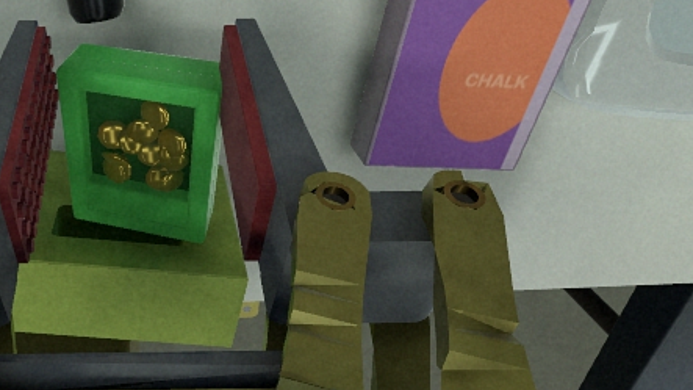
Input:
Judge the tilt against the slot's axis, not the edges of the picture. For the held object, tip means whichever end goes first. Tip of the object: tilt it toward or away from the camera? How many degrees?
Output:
Toward, 10°
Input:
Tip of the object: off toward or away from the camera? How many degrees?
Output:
Away, 10°
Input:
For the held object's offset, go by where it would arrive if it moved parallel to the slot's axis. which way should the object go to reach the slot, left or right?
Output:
left
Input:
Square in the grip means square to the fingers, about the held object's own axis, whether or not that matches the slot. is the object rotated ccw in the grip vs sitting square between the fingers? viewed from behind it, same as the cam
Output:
no
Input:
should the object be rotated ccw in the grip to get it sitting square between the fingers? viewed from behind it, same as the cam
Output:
yes
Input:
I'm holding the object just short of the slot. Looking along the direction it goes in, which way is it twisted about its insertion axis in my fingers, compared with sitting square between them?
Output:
Clockwise
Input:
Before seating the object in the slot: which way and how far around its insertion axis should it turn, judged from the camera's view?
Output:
counterclockwise 15°
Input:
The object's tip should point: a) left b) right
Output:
a
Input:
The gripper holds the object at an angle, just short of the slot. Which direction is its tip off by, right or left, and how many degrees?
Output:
Right, 5 degrees
